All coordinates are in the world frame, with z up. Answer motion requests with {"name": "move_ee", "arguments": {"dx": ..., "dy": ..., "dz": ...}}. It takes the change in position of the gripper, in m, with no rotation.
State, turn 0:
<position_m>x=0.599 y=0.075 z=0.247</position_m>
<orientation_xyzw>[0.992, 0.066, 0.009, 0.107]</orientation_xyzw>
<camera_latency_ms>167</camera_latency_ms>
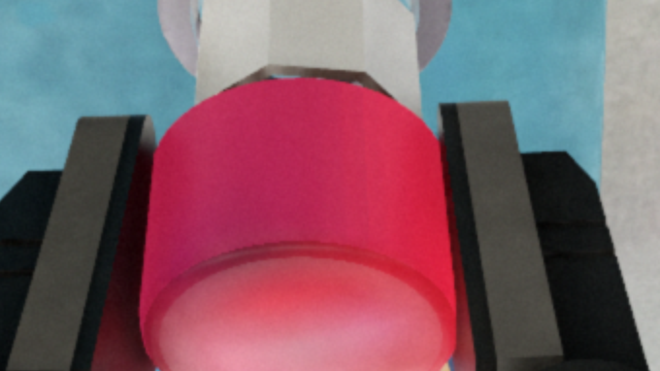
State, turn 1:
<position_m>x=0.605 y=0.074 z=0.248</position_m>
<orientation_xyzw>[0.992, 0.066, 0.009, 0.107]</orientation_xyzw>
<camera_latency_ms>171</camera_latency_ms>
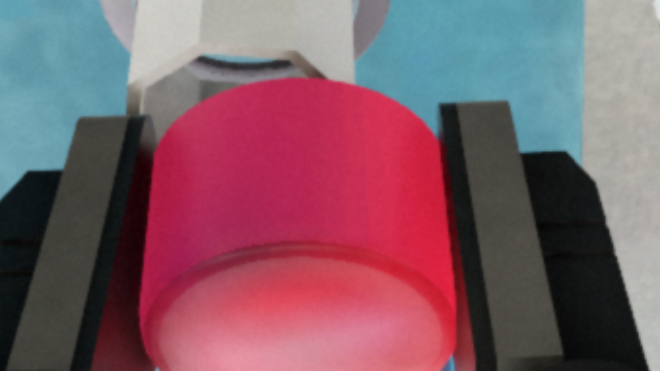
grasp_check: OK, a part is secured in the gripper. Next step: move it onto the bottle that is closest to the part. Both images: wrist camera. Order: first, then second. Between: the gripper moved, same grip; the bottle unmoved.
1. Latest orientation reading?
[0.992, 0.066, 0.009, 0.107]

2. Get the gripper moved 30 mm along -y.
{"name": "move_ee", "arguments": {"dx": 0.000, "dy": -0.030, "dz": 0.000}}
